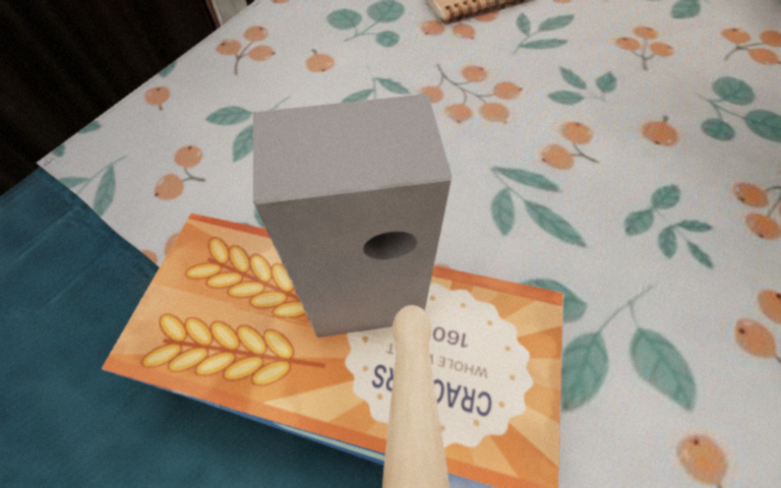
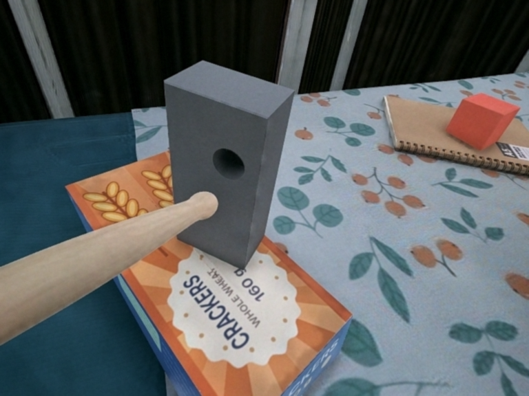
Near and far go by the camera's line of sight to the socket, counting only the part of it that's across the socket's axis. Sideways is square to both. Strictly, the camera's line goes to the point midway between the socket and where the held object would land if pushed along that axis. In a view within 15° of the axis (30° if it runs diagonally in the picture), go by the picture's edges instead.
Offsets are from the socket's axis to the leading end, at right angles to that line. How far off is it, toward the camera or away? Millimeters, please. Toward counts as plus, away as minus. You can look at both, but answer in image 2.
-3.2 mm
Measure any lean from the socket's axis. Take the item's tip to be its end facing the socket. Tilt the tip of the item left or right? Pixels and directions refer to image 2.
Left
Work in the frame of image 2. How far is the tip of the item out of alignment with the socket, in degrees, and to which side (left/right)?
16 degrees, right
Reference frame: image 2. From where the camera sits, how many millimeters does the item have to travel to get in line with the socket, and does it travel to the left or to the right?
5.7 mm, to the left
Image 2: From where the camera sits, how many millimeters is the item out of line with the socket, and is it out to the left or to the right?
5.7 mm, to the right
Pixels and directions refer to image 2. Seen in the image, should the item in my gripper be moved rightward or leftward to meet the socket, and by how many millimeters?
Leftward, 5.7 mm
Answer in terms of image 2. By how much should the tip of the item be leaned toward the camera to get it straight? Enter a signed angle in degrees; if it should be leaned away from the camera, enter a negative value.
9°
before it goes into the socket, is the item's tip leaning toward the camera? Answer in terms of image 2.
no
